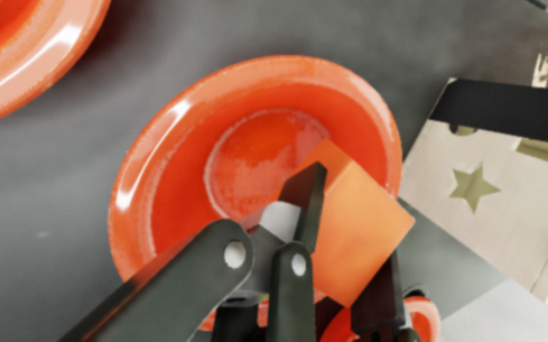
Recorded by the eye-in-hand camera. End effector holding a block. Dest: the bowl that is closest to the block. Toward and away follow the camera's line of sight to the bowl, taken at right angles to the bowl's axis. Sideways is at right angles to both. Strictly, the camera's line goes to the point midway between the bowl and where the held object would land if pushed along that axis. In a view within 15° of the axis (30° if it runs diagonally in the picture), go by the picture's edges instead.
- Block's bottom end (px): (324, 191)
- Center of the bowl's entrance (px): (299, 201)
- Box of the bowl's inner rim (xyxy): [149, 83, 392, 308]
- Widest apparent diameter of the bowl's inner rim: 263 px
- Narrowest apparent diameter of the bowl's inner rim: 201 px
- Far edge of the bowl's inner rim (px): (350, 262)
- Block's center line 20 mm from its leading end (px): (336, 207)
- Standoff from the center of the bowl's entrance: 13 mm
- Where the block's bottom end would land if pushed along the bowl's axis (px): (315, 181)
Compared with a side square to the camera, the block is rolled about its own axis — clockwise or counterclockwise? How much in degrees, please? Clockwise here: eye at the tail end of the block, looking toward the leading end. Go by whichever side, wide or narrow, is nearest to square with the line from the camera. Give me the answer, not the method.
10° counterclockwise
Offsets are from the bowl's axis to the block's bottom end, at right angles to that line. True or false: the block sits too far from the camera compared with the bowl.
False
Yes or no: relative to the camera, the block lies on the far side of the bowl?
No
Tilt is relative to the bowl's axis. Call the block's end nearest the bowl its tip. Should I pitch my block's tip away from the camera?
No.
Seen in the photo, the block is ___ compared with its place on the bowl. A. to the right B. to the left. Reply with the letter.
A
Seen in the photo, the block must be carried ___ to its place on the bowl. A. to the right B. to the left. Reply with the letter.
B
